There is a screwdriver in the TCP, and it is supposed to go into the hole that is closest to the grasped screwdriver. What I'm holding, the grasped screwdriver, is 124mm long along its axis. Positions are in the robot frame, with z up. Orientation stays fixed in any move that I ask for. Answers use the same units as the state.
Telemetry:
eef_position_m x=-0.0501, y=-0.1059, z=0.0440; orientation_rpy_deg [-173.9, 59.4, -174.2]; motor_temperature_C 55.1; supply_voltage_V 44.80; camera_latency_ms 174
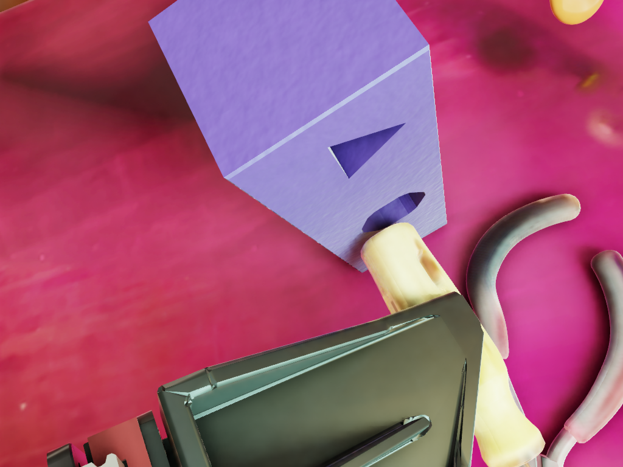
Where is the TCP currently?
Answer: x=-0.0501, y=-0.1059, z=0.0440
